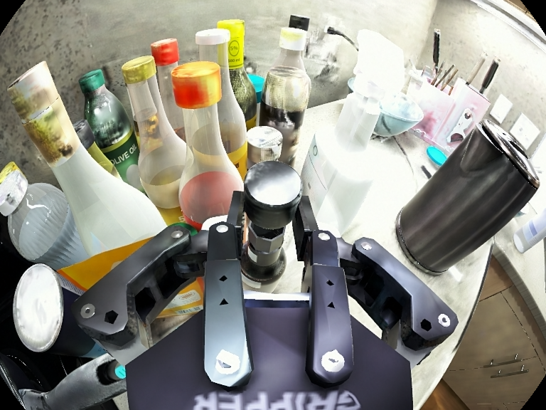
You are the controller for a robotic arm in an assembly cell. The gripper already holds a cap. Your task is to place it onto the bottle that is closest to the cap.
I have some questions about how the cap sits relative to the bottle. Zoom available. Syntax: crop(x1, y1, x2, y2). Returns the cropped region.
crop(220, 170, 330, 280)
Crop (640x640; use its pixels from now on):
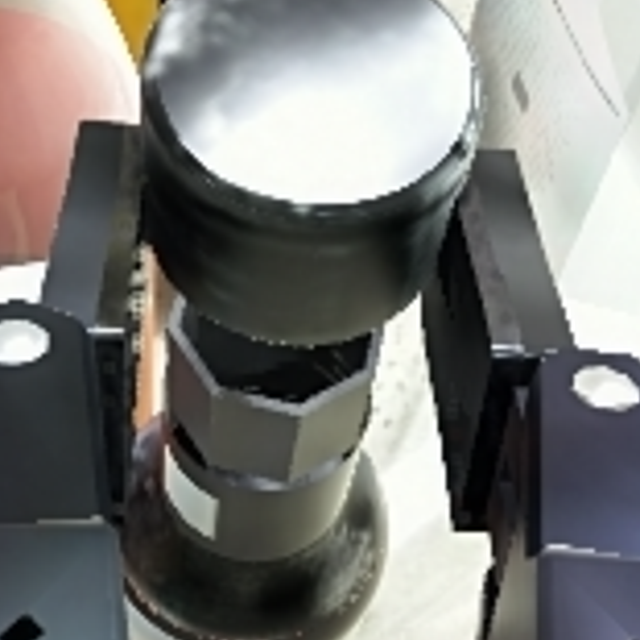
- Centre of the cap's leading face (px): (294, 207)
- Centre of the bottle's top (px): (280, 314)
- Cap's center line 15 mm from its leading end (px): (305, 126)
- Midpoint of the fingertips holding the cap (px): (293, 207)
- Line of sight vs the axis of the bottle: 31 deg
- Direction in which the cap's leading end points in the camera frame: [-0.08, 0.53, 0.84]
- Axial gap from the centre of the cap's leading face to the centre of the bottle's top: 24 mm
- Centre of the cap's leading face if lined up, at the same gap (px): (296, 200)
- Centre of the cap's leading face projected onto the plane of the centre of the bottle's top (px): (279, 320)
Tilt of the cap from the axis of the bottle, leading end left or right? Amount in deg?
0 deg
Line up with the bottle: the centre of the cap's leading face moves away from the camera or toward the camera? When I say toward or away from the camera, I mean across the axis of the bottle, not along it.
Away
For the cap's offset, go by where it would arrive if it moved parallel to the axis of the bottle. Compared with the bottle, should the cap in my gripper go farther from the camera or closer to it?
It should go farther from the camera.
